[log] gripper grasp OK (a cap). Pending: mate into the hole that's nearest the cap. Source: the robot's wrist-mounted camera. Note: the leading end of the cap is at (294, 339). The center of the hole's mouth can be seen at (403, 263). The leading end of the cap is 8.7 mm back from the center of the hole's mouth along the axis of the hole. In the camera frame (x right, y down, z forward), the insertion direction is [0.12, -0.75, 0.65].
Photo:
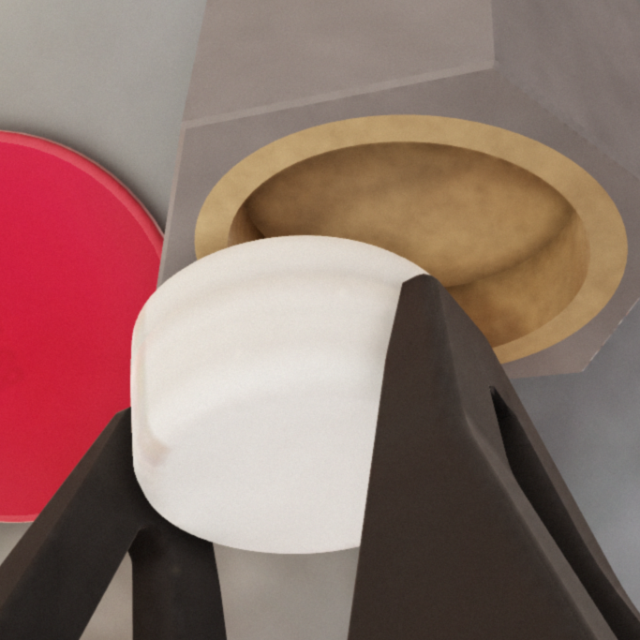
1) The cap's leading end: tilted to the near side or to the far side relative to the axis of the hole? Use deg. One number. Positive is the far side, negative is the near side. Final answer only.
5

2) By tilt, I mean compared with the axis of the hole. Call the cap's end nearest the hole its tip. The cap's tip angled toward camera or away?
away

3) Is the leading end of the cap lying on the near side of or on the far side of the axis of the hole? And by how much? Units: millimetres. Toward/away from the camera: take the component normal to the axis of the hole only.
far side, 6 mm

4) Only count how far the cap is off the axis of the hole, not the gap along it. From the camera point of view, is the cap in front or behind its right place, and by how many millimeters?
Behind, 6 mm
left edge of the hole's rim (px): (227, 251)
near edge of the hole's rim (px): (418, 141)
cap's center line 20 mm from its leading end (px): (304, 478)
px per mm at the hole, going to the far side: 4.7
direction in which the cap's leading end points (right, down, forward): [-0.02, -0.70, 0.72]
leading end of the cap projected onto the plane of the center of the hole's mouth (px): (300, 285)
